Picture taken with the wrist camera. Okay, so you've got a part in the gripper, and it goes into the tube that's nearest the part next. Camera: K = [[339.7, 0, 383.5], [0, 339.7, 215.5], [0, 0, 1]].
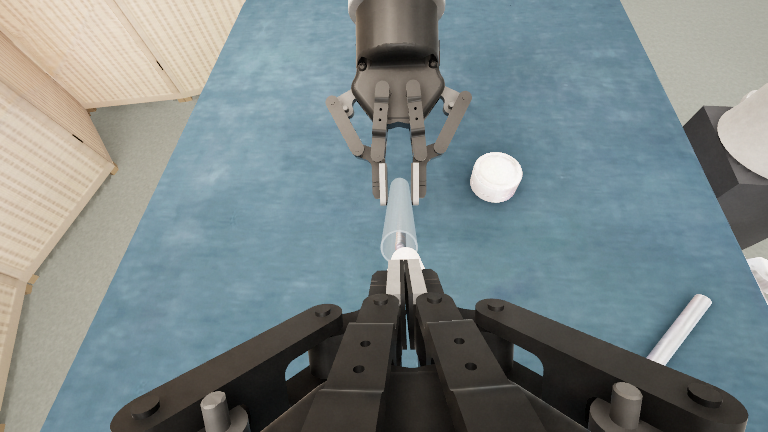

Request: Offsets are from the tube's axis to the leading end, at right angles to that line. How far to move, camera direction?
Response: 3 mm toward the camera.

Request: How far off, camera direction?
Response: 3 mm too far from the camera.

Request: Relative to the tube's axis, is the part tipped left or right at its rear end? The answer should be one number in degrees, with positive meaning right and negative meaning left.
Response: 0

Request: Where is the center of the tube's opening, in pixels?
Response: (399,248)

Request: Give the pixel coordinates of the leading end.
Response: (405,259)

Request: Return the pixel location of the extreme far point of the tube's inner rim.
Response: (399,263)

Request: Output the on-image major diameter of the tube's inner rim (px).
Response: 33

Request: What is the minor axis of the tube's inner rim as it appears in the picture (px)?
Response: 31

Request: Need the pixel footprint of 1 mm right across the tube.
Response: 1.8

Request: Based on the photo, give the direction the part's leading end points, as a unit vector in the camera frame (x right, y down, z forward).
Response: [0.04, -0.28, 0.96]

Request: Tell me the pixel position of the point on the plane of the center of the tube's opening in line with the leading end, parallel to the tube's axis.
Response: (405,252)
